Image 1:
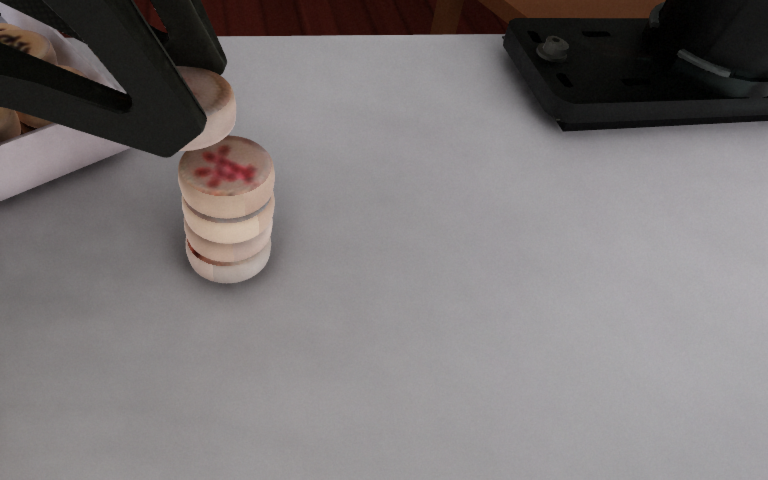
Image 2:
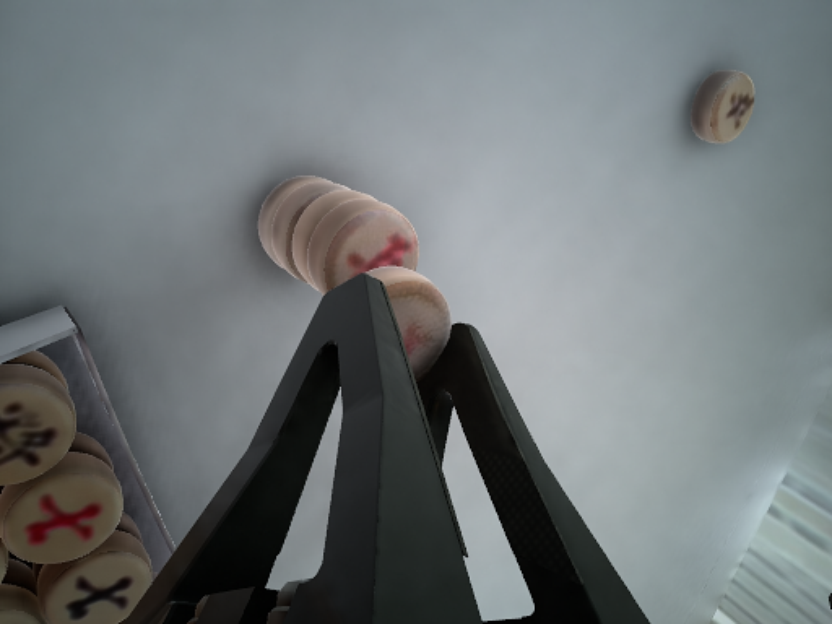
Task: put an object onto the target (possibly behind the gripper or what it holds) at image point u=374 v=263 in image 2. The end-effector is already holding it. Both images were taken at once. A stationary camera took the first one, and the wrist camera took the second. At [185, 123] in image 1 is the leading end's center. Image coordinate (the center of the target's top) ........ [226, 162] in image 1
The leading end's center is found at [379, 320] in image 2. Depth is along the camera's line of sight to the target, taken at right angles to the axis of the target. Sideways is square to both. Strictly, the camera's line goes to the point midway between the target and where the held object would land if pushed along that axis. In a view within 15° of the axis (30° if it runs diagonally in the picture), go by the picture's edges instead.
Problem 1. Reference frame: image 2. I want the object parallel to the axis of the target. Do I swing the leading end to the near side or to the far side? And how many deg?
Near side, 3°

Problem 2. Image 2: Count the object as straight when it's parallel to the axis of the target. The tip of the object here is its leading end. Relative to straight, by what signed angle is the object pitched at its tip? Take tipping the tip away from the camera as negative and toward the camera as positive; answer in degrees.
-3°
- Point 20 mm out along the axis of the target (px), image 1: [220, 104]
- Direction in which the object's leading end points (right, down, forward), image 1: [-0.11, 0.69, 0.72]
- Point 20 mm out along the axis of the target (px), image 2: [421, 294]
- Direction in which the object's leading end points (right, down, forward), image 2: [-0.48, -0.37, 0.79]
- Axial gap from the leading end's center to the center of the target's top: 12.4 mm
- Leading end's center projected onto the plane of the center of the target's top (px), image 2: [353, 300]
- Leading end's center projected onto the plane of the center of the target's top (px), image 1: [190, 158]

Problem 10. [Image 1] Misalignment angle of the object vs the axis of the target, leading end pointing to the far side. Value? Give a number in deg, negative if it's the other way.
-3

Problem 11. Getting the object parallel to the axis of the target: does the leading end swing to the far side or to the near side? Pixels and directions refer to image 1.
Far side
